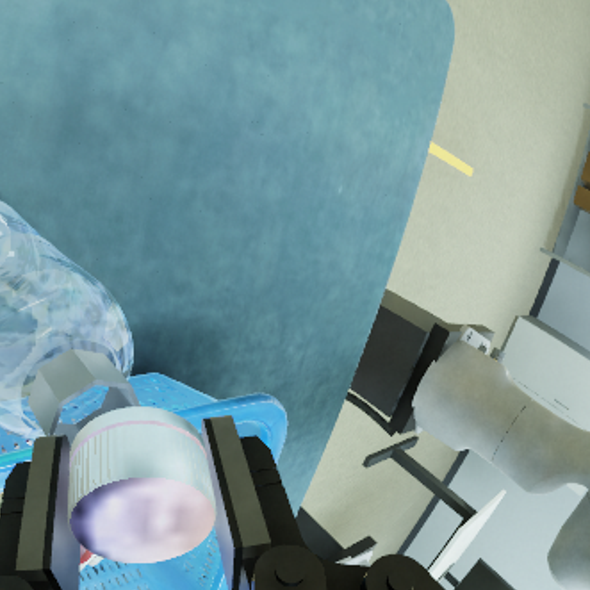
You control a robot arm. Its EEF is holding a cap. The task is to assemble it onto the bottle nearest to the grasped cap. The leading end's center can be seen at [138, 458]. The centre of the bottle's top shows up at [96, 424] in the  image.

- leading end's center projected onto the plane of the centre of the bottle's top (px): [109, 420]

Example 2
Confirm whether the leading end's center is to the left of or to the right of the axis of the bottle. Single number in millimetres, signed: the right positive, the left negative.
+3.2

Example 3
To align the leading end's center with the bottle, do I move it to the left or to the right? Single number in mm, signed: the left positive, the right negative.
+3.2
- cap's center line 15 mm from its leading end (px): [141, 508]
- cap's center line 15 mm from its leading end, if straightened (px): [170, 500]
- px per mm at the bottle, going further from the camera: 2.8
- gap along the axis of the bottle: 16.0 mm
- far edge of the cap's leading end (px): [162, 497]

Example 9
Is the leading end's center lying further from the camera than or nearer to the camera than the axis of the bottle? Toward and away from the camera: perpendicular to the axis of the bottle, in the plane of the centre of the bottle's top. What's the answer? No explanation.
further

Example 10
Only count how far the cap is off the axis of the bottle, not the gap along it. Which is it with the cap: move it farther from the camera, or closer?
Move it closer to the camera, 1.8 mm.
